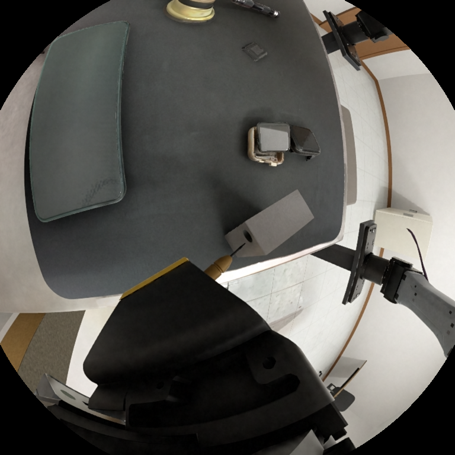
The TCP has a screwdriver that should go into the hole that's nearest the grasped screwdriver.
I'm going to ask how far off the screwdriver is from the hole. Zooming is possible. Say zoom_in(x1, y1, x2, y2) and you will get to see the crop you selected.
zoom_in(180, 200, 280, 300)
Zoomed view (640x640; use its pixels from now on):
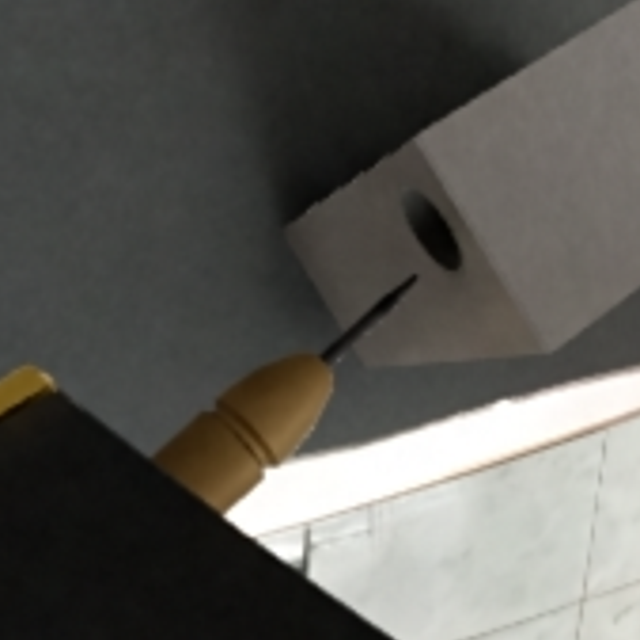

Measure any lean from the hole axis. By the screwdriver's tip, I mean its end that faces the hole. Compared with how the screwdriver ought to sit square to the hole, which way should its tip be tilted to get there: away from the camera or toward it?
Toward it

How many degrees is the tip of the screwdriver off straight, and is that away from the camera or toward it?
5°, away from the camera

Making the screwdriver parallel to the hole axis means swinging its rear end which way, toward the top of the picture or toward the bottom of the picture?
up

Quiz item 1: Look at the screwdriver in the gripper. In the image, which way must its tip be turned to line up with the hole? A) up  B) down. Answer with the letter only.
B
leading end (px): (416, 275)
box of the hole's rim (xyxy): [401, 187, 461, 271]
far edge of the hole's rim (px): (417, 239)
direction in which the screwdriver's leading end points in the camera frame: [0.71, -0.59, 0.38]
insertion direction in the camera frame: [0.82, -0.49, 0.28]
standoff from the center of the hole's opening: 3.1 mm
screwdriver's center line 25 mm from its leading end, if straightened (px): (207, 412)
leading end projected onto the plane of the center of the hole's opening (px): (441, 259)
